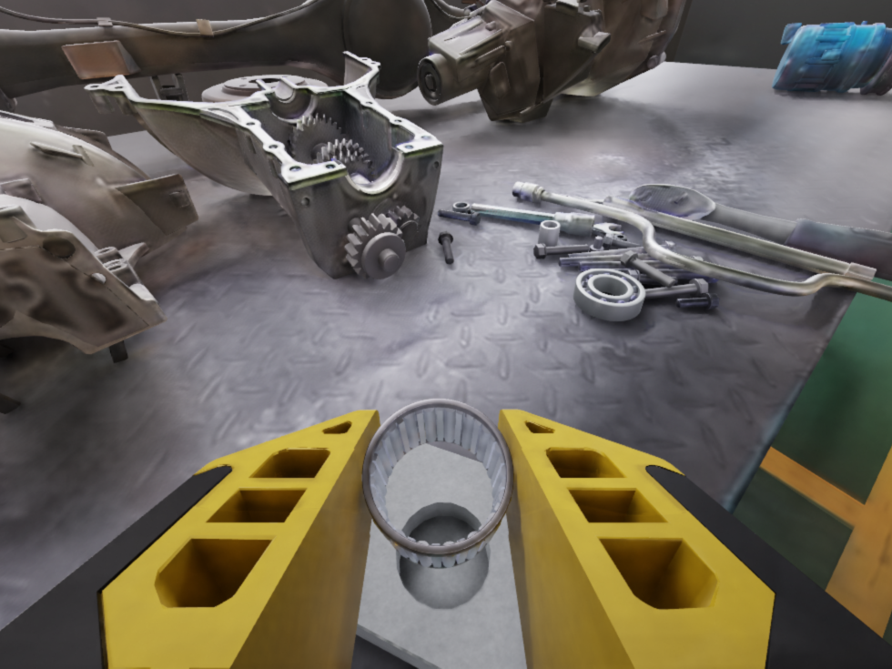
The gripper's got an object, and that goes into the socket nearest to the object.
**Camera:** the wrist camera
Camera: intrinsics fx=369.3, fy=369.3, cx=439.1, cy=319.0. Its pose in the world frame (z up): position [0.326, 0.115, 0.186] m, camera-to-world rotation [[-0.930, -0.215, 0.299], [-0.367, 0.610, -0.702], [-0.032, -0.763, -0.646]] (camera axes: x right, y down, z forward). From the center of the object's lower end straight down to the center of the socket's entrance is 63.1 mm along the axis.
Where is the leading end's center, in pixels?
[439, 495]
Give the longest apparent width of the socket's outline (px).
107
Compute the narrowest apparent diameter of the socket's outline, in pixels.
94
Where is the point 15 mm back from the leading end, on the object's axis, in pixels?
[438, 477]
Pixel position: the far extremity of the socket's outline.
[439, 502]
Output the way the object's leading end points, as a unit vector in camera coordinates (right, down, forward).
[0.02, 0.64, 0.77]
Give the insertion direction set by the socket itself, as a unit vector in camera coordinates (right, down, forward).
[0.03, 0.76, 0.65]
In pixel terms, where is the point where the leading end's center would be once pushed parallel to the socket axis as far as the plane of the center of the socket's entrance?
[444, 573]
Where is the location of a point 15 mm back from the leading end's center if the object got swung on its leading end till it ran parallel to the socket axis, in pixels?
[437, 466]
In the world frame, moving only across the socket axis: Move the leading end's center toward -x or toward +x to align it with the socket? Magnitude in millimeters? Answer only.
3.3 mm +x
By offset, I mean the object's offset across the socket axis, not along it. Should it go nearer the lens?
No
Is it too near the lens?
Yes
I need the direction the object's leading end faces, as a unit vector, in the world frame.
[0.08, -0.15, -0.99]
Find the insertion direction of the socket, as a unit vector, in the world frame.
[0.00, 0.00, -1.00]
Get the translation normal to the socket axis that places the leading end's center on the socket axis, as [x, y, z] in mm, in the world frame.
[3.3, -6.7, 0.0]
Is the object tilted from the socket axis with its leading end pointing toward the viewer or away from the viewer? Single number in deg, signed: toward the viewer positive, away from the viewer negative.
-10
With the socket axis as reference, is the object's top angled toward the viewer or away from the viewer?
toward
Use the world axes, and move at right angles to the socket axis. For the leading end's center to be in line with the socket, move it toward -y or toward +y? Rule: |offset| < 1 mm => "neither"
-y
